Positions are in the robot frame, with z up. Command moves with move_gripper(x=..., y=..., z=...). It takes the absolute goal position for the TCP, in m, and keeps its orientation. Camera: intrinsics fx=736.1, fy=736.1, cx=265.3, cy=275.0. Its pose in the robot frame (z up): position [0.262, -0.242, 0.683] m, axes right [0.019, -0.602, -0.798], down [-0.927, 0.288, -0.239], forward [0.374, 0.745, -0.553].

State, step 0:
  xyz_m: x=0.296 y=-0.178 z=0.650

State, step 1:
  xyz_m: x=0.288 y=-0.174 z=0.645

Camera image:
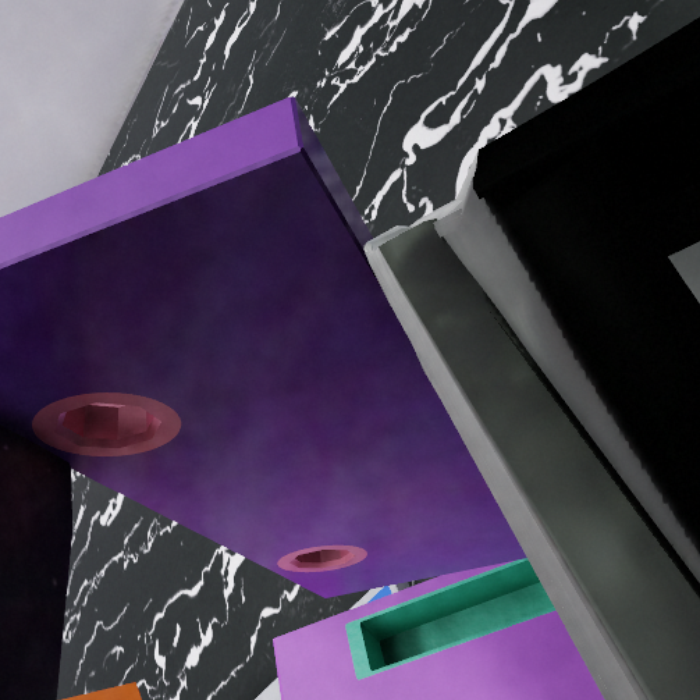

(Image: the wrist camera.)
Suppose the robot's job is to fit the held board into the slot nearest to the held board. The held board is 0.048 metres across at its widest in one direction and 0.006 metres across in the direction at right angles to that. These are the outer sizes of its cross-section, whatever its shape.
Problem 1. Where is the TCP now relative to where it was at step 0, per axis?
x=-0.008 y=0.004 z=-0.005
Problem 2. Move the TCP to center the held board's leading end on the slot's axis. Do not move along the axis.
move_gripper(x=0.288, y=-0.175, z=0.645)
